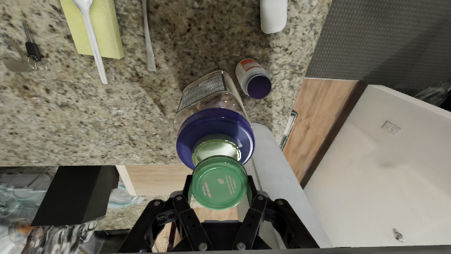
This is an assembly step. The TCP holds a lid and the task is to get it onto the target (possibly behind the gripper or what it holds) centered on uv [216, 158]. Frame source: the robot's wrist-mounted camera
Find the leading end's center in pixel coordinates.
(219, 180)
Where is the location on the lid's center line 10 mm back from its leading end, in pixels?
(219, 185)
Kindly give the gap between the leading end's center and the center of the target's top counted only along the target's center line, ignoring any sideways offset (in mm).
25.8 mm
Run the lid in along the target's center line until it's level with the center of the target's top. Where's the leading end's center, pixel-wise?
(218, 164)
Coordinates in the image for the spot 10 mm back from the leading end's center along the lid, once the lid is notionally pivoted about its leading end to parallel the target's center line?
(220, 187)
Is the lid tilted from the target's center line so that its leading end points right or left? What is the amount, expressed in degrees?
Right, 1.5°
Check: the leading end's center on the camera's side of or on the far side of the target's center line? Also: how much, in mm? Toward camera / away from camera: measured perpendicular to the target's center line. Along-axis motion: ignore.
Far side, 12.2 mm
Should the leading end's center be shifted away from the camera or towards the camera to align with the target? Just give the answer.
Towards
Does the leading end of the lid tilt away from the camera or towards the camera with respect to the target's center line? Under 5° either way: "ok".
Away
